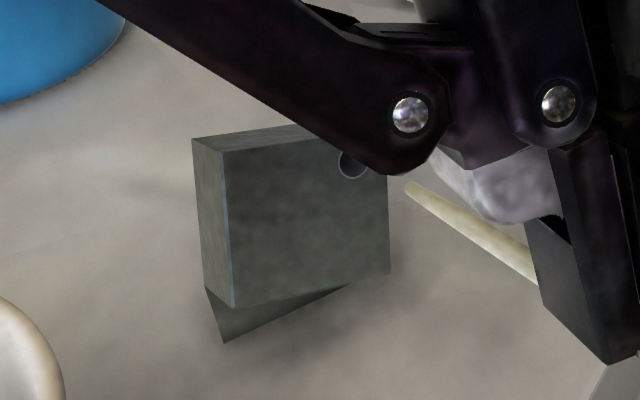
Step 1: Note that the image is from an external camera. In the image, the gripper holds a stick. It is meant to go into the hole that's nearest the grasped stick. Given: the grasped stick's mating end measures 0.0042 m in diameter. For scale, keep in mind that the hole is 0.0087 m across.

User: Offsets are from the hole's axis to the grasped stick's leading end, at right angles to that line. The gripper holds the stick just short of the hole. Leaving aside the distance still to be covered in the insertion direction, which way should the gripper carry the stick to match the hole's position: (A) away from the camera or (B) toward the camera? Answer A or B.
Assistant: B

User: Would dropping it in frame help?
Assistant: No

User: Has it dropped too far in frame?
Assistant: Yes

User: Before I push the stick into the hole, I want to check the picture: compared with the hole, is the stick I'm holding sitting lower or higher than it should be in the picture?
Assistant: lower

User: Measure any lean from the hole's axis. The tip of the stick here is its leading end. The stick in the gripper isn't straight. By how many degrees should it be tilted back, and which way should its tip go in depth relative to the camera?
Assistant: 12.0°, tip toward the camera

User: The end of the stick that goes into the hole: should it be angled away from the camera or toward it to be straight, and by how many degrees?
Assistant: Toward the camera, 12.0°
